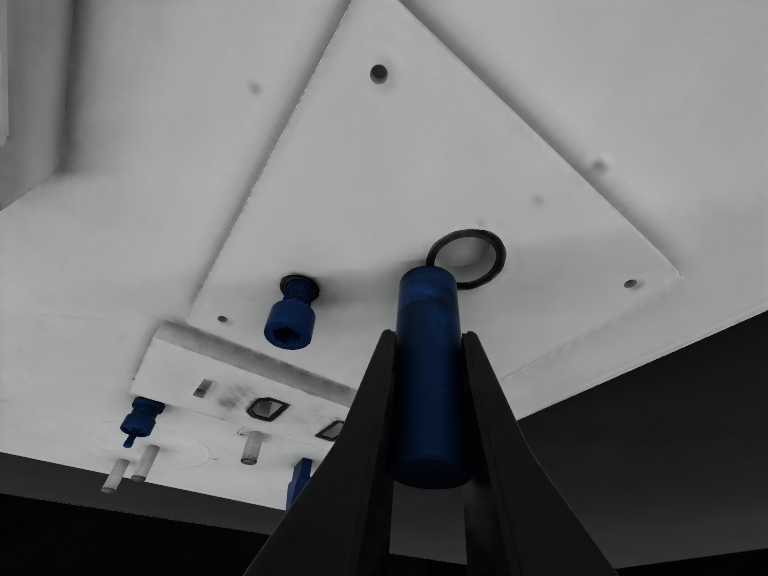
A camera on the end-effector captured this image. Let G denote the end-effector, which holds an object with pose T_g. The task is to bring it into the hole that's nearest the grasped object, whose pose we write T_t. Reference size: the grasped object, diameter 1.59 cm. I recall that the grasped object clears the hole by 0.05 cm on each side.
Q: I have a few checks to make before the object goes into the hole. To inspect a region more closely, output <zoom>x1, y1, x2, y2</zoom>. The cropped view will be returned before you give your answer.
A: <zoom>270, 190, 600, 520</zoom>
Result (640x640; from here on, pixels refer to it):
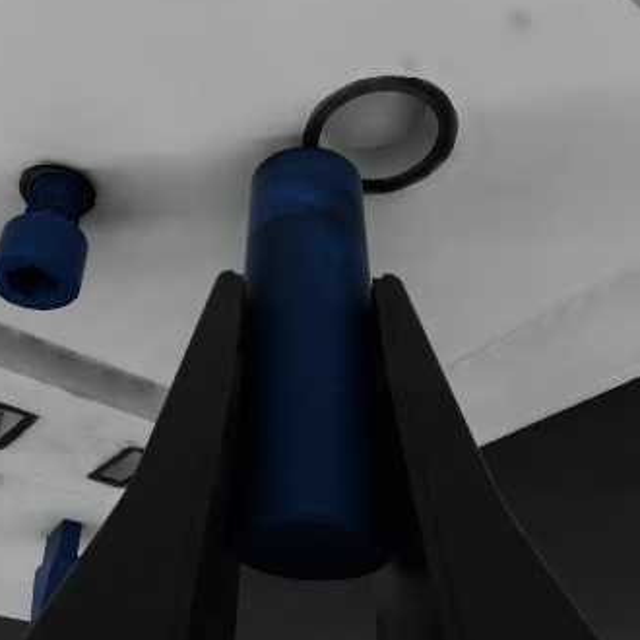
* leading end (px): x=305, y=186
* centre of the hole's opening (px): x=378, y=139
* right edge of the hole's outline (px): x=440, y=130
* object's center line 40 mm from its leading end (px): x=307, y=453
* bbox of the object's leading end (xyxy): [251, 144, 361, 224]
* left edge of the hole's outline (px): x=318, y=149
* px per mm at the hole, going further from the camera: 5.3
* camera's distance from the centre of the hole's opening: 10.2 cm
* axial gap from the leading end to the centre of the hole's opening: 4.5 mm
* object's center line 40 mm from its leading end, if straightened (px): x=330, y=455
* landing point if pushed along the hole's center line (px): x=303, y=165

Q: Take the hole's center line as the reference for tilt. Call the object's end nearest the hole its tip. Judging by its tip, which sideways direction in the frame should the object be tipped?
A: Left

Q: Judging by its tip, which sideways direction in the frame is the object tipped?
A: Right

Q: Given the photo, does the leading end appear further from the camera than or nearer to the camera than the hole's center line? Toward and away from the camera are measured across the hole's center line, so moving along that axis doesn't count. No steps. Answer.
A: further

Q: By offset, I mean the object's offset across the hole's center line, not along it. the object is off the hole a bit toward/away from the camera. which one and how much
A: away, 2.7 mm

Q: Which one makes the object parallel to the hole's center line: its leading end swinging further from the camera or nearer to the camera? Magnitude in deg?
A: nearer, 1 deg

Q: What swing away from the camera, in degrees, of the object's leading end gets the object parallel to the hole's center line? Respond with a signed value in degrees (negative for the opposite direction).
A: -1
